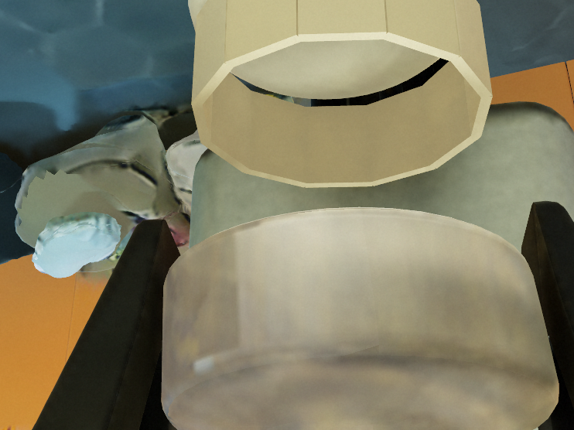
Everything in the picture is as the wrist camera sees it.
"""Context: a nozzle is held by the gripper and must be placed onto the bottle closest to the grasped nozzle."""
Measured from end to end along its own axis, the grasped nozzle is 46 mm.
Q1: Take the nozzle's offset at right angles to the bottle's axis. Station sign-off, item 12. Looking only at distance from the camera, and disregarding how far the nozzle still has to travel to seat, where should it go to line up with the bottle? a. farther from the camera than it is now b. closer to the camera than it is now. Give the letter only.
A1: b
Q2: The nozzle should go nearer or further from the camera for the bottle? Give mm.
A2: Nearer, 2.7 mm.
